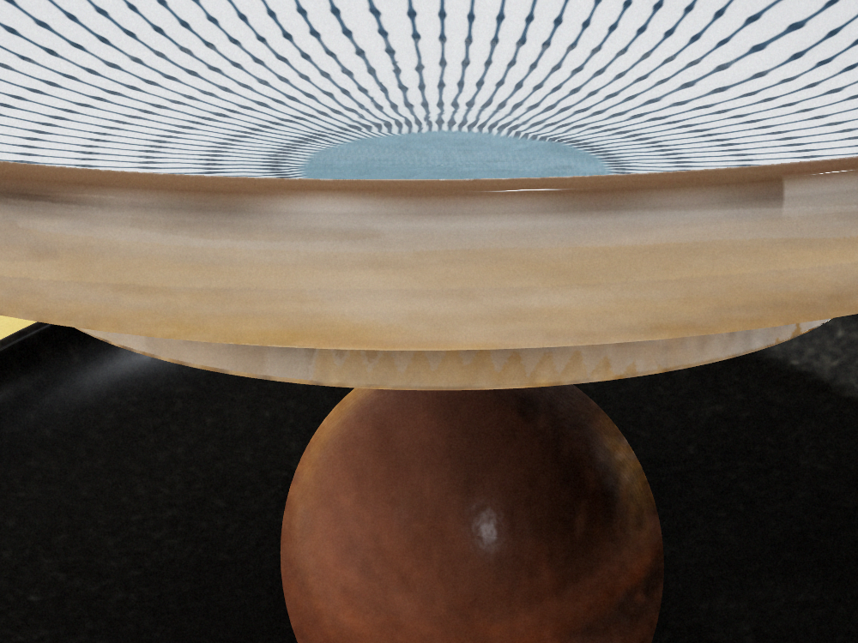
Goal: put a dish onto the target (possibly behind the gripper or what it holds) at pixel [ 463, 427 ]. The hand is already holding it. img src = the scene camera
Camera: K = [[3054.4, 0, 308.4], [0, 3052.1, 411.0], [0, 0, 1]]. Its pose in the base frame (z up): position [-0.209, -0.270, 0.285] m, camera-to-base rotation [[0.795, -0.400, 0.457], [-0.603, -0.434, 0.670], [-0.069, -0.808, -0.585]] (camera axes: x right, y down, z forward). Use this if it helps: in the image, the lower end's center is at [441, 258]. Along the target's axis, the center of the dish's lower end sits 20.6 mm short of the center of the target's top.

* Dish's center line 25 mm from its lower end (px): [445, 19]
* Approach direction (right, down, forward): [0.07, 0.81, 0.59]
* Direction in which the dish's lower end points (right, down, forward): [0.00, 0.94, 0.34]
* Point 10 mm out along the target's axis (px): [459, 350]
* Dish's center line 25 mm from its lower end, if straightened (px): [429, 45]
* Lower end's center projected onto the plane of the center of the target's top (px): [449, 419]
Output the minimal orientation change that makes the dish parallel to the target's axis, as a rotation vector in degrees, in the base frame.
[10, -13, 0]
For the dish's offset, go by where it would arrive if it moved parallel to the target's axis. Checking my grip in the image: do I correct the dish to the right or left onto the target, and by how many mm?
Right, 1.5 mm
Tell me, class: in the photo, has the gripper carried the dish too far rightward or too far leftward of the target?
It has carried it too far leftward.
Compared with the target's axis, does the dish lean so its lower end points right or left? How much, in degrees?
Left, 4°
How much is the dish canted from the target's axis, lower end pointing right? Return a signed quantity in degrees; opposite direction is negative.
-4
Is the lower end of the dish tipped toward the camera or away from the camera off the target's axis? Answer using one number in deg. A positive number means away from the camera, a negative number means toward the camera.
-16
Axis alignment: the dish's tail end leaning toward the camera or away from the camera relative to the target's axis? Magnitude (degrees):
Away, 16°
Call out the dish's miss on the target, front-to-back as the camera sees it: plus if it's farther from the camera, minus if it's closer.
+1.5 mm
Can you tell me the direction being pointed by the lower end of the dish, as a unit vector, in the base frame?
[-0.22, -0.18, -0.96]
